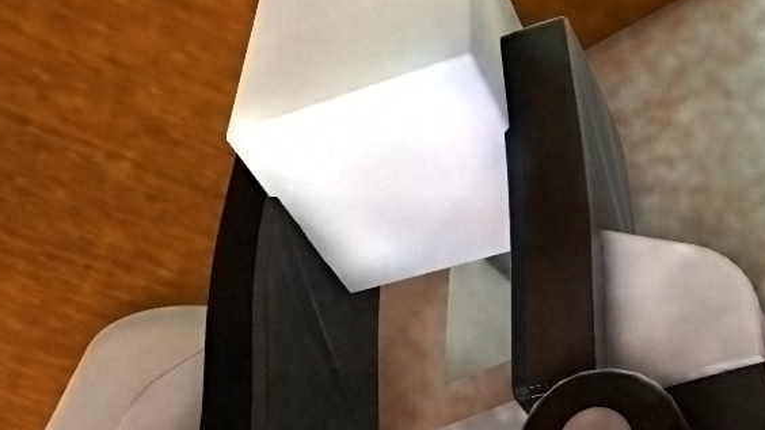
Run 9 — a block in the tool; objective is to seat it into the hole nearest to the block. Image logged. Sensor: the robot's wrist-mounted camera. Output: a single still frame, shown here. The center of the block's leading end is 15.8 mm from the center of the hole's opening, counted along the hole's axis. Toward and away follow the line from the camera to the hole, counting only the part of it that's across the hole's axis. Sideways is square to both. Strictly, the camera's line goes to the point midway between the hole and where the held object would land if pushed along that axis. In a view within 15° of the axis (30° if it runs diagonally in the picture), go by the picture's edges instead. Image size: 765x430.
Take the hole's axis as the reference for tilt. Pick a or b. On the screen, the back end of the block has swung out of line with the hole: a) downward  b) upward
b
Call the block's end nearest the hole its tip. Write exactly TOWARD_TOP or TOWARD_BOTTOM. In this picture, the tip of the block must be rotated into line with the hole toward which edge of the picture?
TOWARD_TOP
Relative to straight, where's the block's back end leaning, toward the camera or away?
It's leaning toward the camera.
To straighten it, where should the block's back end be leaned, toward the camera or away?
It should be leaned away from the camera.
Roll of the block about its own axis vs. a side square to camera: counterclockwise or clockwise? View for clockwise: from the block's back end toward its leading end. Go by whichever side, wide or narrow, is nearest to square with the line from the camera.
clockwise
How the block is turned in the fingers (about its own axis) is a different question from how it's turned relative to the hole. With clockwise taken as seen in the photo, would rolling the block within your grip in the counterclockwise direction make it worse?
Yes
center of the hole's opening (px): (533, 263)
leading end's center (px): (450, 186)
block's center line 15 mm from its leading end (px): (393, 88)
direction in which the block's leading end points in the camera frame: [0.42, 0.65, 0.64]
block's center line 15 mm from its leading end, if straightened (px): (361, 101)
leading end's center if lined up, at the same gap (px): (451, 184)
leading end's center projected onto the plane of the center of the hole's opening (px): (531, 265)
